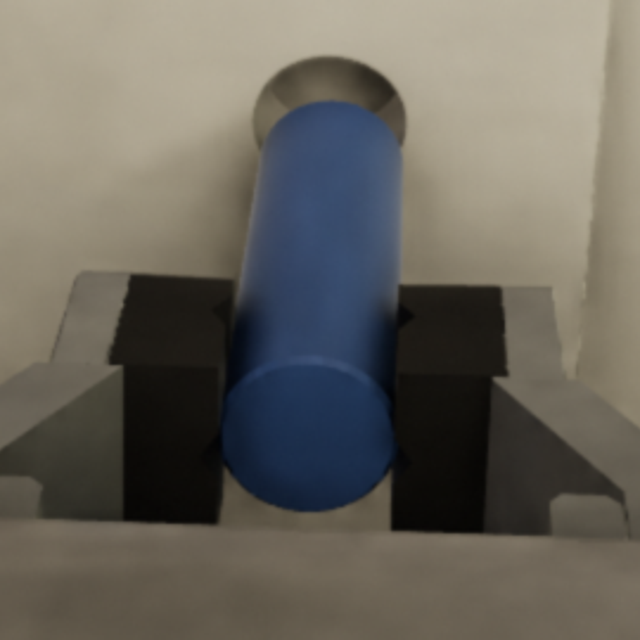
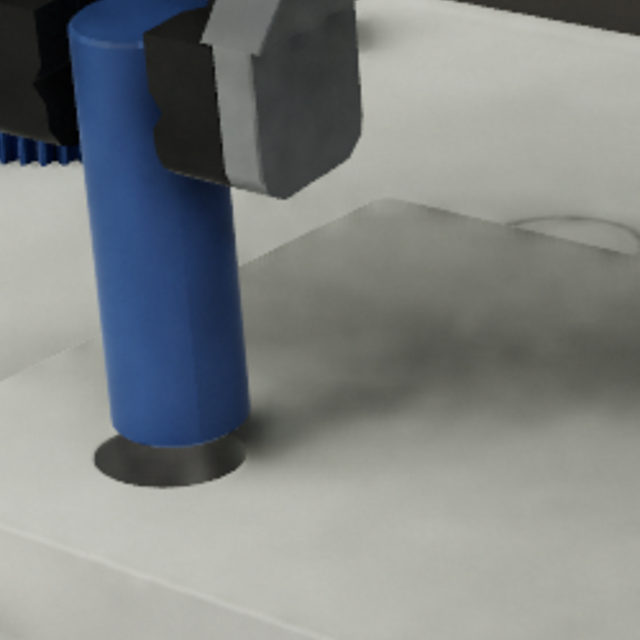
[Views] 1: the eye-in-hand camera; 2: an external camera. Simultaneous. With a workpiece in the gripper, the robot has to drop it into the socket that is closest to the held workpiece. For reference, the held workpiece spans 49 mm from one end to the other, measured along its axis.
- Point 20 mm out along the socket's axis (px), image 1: (321, 231)
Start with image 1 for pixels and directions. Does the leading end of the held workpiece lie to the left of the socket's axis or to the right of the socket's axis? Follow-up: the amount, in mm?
Right, 0.6 mm
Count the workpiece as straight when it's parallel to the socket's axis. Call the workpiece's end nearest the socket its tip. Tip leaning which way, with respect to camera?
Away from the camera.
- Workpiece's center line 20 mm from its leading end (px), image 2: (164, 258)
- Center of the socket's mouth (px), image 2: (169, 453)
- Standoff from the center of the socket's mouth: 3.6 mm
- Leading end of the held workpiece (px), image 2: (180, 415)
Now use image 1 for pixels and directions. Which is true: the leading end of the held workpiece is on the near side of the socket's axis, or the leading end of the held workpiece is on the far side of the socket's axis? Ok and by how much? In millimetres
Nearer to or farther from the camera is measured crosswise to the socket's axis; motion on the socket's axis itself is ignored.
Far side, 2.7 mm
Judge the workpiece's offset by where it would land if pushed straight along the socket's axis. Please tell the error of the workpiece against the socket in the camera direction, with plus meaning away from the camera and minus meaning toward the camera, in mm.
+2.7 mm
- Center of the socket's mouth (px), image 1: (329, 125)
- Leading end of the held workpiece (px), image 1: (331, 163)
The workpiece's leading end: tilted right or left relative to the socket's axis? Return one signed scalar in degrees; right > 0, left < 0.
1
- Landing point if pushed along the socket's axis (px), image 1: (332, 146)
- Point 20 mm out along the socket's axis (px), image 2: (162, 290)
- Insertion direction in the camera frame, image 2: [0.06, 0.92, 0.40]
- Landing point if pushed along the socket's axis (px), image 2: (182, 444)
